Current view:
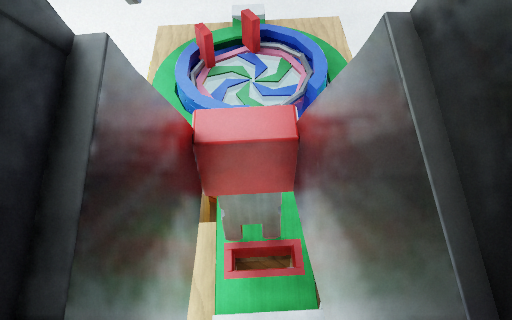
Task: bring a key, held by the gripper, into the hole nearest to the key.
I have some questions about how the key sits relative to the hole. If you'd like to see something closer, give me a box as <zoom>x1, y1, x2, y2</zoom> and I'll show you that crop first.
<zoom>110, 20, 410, 320</zoom>
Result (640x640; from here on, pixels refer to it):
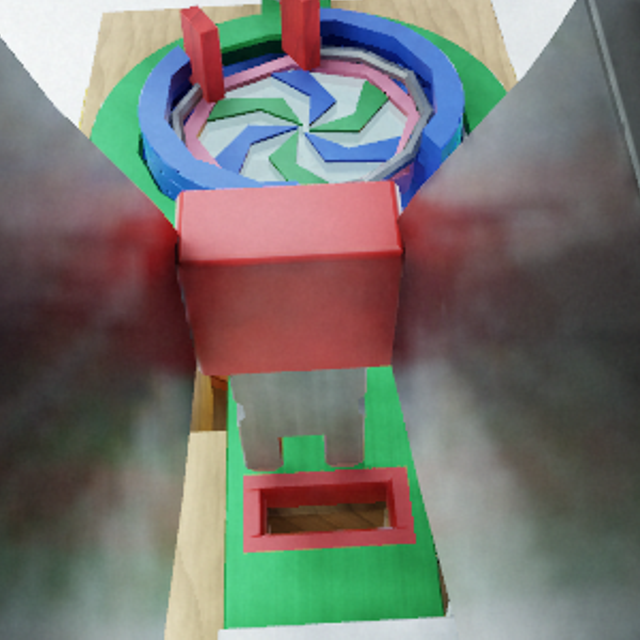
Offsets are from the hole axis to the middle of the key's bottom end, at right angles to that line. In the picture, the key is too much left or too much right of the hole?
Too much left
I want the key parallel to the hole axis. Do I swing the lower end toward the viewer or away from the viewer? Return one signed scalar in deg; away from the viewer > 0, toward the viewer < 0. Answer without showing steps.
-7
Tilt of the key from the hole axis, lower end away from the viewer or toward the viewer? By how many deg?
away, 7°
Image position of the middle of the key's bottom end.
(304, 462)
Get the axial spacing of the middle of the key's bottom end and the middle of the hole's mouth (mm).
3 mm
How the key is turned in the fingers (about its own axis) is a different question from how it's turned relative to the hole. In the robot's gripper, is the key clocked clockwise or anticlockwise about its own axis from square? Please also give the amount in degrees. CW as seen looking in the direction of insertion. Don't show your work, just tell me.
0°
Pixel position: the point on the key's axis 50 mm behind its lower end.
(289, 232)
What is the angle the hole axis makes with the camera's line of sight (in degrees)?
31°
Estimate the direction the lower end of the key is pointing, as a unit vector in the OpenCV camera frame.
[0.02, 0.58, 0.81]
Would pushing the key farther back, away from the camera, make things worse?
Yes
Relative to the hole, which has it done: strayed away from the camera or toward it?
away
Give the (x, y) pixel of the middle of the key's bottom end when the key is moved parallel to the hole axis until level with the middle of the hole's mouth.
(305, 472)
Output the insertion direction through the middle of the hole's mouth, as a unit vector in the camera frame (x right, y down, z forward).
[0.03, 0.68, 0.74]
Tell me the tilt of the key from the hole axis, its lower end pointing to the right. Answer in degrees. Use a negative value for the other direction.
0
